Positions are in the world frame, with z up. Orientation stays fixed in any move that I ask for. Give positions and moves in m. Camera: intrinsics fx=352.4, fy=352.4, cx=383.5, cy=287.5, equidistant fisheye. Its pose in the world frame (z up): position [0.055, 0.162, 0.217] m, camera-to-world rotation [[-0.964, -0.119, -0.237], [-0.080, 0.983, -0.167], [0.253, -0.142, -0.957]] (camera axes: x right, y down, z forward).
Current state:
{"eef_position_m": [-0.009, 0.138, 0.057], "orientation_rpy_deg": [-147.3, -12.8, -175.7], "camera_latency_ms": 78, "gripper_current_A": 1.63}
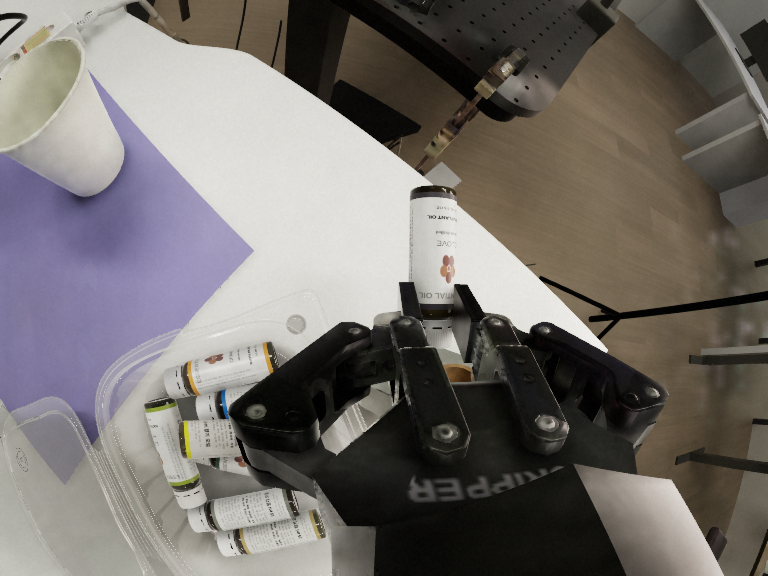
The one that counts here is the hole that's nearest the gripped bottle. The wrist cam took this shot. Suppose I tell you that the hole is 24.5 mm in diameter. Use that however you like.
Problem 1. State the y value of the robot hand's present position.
0.138 m
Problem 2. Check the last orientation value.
[-147.3, -12.8, -175.7]
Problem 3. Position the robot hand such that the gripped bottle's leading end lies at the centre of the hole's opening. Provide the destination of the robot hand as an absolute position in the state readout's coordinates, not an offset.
[-0.031, 0.157, 0.044]
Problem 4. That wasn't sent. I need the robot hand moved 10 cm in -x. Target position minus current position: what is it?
[-0.100, 0.000, 0.000]
